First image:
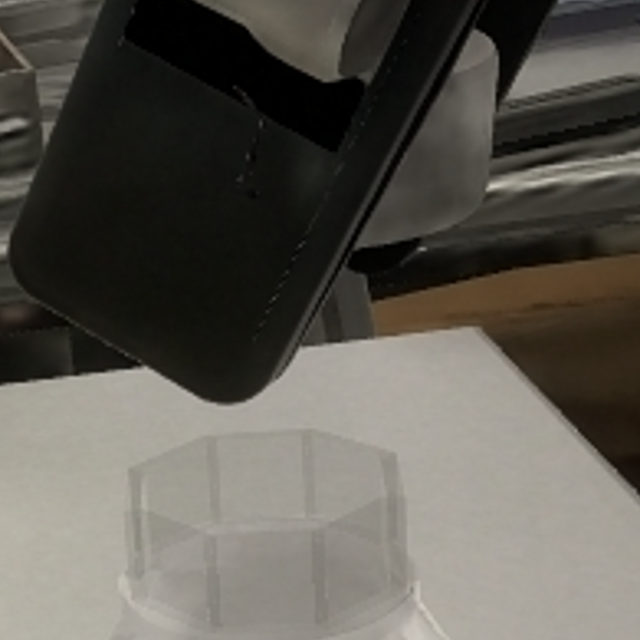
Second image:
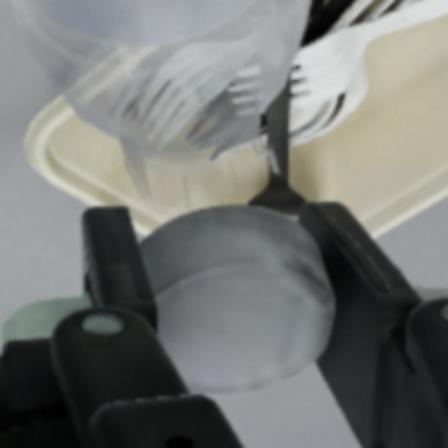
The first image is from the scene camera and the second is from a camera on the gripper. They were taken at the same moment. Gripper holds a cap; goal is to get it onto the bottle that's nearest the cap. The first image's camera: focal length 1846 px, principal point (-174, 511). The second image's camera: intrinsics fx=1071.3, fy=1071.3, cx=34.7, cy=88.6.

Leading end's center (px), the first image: (286, 197)
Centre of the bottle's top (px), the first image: (261, 481)
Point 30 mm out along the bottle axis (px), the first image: (241, 127)
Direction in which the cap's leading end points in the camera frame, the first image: [0.07, 0.90, 0.43]
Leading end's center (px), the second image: (220, 271)
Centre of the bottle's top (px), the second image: (196, 165)
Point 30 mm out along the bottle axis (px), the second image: (227, 314)
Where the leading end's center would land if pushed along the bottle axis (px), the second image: (196, 152)
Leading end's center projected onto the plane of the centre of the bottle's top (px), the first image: (299, 483)

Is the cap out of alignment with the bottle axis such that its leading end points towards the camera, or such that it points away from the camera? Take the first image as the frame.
Away

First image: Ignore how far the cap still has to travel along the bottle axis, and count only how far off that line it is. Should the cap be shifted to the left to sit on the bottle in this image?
Yes

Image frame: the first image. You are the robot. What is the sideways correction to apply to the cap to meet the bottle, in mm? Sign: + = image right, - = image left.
-3.2 mm

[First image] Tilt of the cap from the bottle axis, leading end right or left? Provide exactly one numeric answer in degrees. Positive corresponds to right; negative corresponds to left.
-5

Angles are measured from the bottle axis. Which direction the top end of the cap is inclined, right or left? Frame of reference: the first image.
It is inclined to the right.

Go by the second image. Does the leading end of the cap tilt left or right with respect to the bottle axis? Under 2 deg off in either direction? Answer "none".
none

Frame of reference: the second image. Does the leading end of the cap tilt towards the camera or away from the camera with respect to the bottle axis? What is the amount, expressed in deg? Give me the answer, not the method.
5 deg away

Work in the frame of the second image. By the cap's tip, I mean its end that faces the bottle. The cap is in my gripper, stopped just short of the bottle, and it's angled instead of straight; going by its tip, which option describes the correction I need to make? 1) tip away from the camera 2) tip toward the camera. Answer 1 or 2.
2
